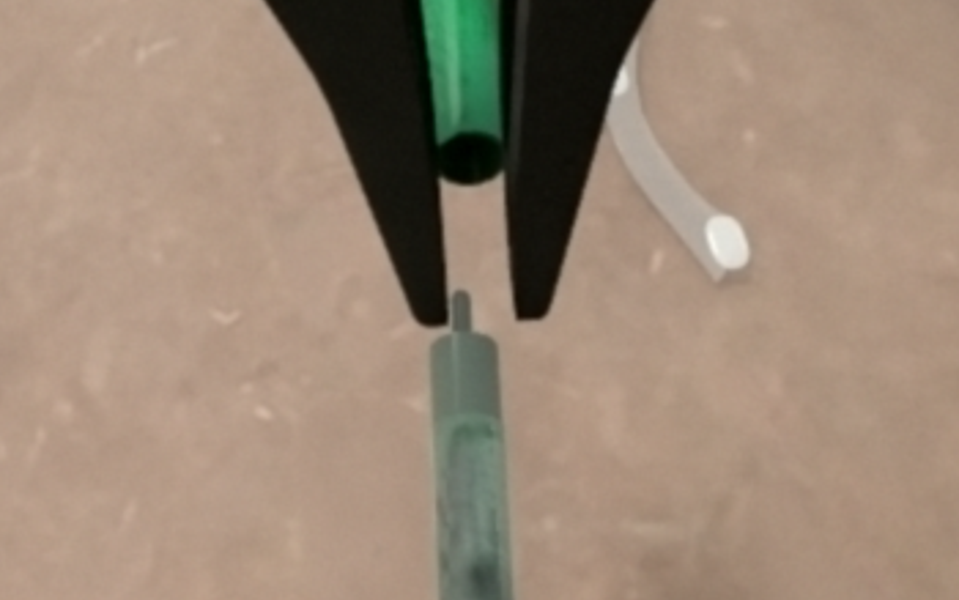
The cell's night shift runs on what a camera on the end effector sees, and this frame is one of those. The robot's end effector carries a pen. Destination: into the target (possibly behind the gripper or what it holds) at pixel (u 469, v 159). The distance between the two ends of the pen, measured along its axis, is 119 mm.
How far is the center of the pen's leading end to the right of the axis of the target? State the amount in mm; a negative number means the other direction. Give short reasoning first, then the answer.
Leading end at x=460, y=290, target at x=469, y=159
Gap along the axis ≈ 18.3 mm
Pushed straight in, it lands at x=450, y=155
Its miss has a component of 18.8 px to the left
Scale that way ≈ 8.99 px/mm
Offset = 18.8 / 8.99 = 2.1 mm
So: -2.1

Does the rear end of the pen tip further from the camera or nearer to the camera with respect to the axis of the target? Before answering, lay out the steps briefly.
If it were straight, the pen would be seen about 53° from end-on
It's seen about 56° from end-on
Its rear end leans 56 - 53 = 3° further from the camera, so its leading end points nearer to the camera
So: further

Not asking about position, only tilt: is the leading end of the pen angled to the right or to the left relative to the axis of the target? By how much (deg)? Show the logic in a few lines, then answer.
Leading end at x=460, y=290
30 mm back along its center line: x=473, y=553
If it were straight, that would be at x=479, y=544
The difference has a component of 6.7 px to the left
At about 10.24 px/mm, that's 6.7 / 10.24 = 0.7 mm
Its rear end leans asin(0.7 / 30) = 1° that way, so its leading end points to the right
So: right, 1°
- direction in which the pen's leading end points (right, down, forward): [-0.05, -0.95, 0.32]
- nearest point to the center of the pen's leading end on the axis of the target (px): x=480, y=293
